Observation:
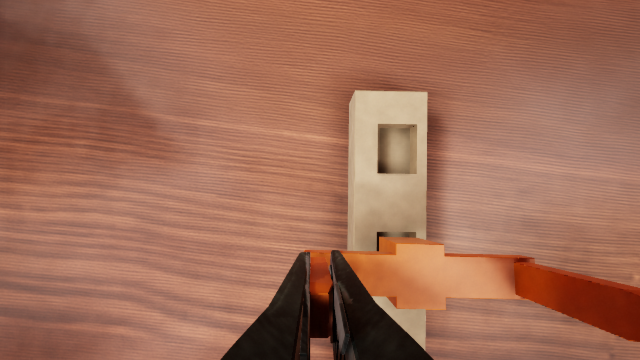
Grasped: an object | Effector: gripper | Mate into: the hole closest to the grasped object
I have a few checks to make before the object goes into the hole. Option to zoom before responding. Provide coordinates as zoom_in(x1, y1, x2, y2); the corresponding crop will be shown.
zoom_in(330, 150, 540, 360)
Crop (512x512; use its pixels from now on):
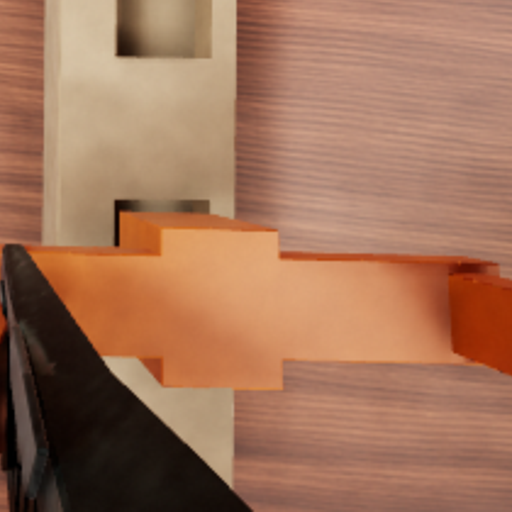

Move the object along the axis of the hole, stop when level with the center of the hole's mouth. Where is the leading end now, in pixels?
(157, 266)

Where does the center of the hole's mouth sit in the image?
(161, 260)

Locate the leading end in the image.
(166, 275)

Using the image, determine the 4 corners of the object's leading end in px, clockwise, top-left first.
(118, 211), (213, 213), (215, 340), (118, 338)

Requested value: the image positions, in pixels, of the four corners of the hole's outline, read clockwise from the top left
(114, 199), (210, 200), (209, 322), (112, 321)

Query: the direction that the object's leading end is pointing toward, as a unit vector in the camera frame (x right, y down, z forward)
[-0.03, 0.12, 0.99]

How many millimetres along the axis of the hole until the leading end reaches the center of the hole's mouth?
6.8 mm

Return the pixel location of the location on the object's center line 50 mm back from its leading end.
(274, 339)

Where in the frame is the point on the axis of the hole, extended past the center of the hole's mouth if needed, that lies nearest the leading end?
(171, 269)

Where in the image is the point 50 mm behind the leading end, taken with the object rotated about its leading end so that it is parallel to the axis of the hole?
(274, 377)

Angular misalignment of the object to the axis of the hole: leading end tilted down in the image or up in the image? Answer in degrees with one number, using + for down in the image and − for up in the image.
6

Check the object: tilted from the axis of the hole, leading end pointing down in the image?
Yes

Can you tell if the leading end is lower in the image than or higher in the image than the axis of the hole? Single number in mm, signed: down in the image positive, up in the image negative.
1.3

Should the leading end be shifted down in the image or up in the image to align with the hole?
Up
